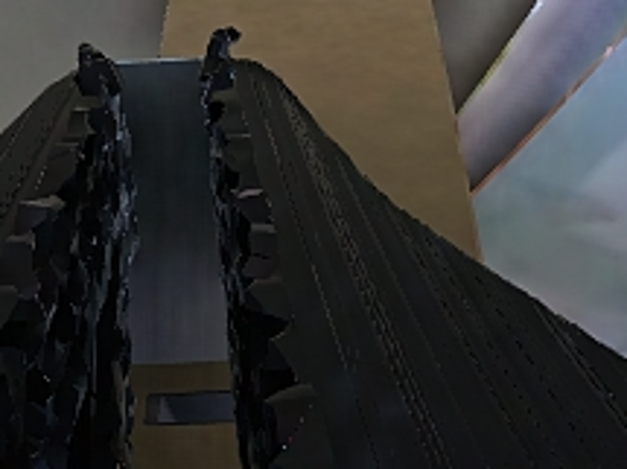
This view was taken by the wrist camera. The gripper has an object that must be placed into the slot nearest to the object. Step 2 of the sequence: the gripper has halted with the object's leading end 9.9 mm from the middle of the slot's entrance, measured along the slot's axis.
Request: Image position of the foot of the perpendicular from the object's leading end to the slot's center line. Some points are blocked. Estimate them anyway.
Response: [205, 358]
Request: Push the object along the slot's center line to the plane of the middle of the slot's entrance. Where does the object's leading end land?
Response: [211, 408]
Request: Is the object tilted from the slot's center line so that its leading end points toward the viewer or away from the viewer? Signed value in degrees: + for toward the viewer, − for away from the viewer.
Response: +26
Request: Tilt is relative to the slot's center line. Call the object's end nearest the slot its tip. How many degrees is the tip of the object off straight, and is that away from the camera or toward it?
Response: 26°, toward the camera
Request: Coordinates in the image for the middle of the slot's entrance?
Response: [225, 406]
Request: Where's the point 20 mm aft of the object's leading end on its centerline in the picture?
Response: [175, 174]
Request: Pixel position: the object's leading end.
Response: [190, 360]
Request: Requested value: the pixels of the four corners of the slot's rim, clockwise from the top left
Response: [161, 395], [293, 388], [293, 416], [157, 422]
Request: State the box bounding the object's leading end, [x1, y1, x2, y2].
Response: [127, 352, 253, 366]
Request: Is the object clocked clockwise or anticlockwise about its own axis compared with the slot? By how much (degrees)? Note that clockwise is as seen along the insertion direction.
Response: anticlockwise, 9°
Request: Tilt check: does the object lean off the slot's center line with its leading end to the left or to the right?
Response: left
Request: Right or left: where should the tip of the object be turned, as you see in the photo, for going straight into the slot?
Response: right
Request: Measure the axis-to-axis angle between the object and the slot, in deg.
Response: 30°
